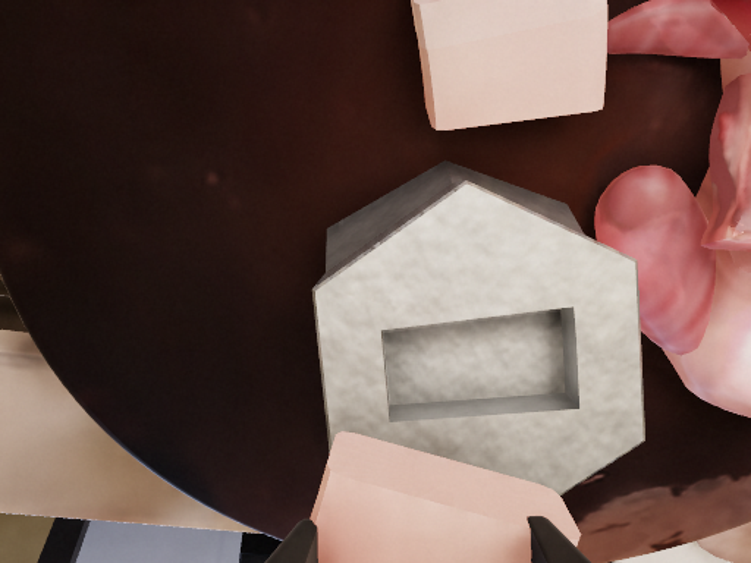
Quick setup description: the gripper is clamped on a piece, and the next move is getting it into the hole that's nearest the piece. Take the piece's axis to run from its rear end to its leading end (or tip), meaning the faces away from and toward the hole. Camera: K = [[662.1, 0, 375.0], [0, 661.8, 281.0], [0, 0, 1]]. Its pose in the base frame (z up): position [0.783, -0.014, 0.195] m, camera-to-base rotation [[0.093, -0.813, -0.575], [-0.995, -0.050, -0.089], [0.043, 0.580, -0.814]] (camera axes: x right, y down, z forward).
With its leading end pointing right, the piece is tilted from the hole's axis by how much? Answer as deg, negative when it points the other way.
1
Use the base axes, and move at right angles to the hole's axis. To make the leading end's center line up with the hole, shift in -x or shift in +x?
+x
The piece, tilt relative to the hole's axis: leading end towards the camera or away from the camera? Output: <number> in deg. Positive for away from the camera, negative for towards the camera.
1
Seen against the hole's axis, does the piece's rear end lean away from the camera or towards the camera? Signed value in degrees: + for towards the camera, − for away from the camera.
1
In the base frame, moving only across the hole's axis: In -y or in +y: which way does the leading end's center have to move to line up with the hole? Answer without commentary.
-y
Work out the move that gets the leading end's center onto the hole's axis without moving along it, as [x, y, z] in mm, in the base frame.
[18.1, -10.6, -8.3]
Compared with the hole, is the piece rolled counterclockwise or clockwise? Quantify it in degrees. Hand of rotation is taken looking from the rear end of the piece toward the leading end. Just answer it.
22° clockwise
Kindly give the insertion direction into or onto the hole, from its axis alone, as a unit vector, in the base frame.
[-0.46, -0.10, -0.88]
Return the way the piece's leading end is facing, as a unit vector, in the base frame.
[-0.48, -0.13, -0.87]
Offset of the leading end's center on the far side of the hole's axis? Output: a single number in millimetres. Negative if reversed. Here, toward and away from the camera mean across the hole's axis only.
15
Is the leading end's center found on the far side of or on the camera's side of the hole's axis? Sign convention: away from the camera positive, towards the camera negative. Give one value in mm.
15
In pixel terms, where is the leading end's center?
(430, 510)
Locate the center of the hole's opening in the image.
(480, 366)
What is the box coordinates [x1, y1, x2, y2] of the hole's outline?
[380, 306, 580, 424]
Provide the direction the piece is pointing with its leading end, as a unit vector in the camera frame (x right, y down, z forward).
[0.05, -0.11, 0.99]
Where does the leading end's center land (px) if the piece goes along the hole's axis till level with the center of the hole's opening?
(422, 455)
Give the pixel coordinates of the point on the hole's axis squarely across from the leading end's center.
(501, 403)
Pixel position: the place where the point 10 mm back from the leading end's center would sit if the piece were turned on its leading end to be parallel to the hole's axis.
(434, 539)
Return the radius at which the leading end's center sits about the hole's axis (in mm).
23
